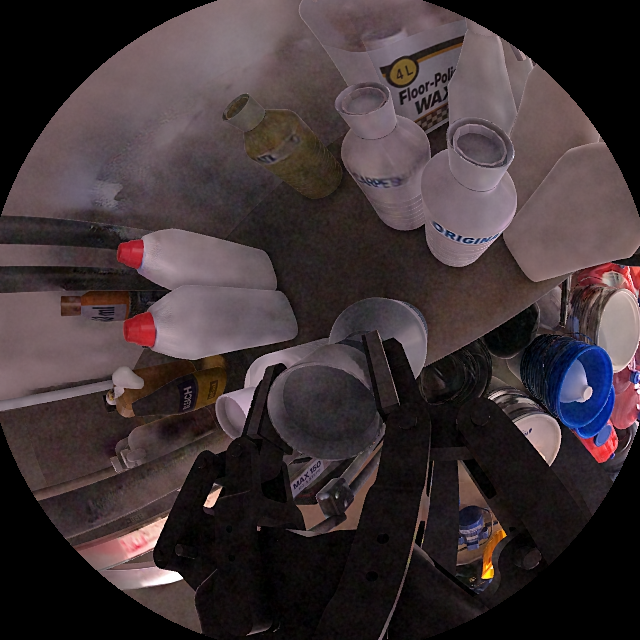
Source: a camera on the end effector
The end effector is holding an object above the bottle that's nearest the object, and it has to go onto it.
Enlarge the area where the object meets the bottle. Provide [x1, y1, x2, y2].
[240, 320, 400, 480]
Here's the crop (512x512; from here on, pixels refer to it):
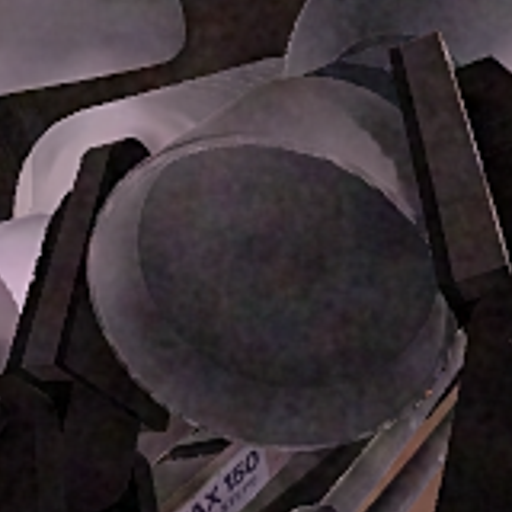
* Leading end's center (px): (313, 196)
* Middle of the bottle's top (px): (350, 154)
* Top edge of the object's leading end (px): (313, 73)
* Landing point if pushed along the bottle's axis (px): (364, 157)
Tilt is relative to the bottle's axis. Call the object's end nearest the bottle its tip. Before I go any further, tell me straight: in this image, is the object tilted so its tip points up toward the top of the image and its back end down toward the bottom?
Yes
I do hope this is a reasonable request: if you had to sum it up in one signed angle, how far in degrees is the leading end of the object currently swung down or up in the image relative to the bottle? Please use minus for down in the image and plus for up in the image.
+5°
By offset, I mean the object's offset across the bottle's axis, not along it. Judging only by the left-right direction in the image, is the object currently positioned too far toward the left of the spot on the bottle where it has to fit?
No
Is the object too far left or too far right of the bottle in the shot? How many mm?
Right, 2.5 mm
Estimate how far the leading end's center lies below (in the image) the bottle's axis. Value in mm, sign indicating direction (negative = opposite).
+0.3
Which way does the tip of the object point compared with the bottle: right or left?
Left
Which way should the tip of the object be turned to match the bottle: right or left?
Right
